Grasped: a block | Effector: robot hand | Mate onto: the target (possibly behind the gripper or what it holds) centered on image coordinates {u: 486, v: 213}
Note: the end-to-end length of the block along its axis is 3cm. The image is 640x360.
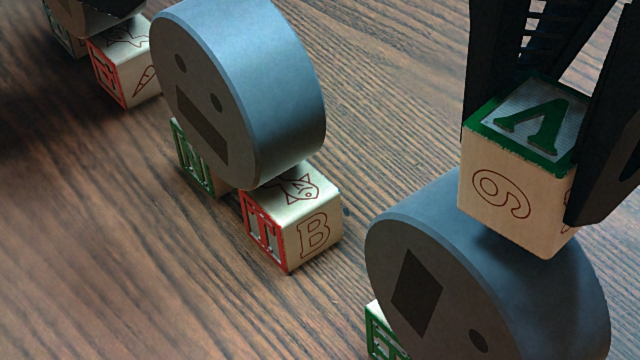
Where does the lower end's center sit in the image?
(532, 203)

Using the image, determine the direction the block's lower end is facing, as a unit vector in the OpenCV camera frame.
[0.05, 0.71, 0.70]

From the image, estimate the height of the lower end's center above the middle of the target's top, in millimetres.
13

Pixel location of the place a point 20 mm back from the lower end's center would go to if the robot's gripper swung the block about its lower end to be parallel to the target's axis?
(538, 149)

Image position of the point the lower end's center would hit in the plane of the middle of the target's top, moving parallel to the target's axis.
(528, 235)

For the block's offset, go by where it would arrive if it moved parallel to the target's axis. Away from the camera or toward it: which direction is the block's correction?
Away from the camera.

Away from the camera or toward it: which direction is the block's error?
Toward the camera.

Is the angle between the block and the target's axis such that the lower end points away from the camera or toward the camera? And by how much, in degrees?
1° toward

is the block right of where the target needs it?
yes

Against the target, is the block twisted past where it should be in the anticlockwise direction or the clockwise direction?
anticlockwise

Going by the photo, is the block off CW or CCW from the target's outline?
It's off 9° CCW.

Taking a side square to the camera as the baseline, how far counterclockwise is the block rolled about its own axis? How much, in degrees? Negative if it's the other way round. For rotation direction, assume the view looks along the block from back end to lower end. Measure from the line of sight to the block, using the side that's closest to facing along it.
-29

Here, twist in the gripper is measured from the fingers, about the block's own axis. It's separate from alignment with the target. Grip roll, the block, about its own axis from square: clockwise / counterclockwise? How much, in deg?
8° counterclockwise
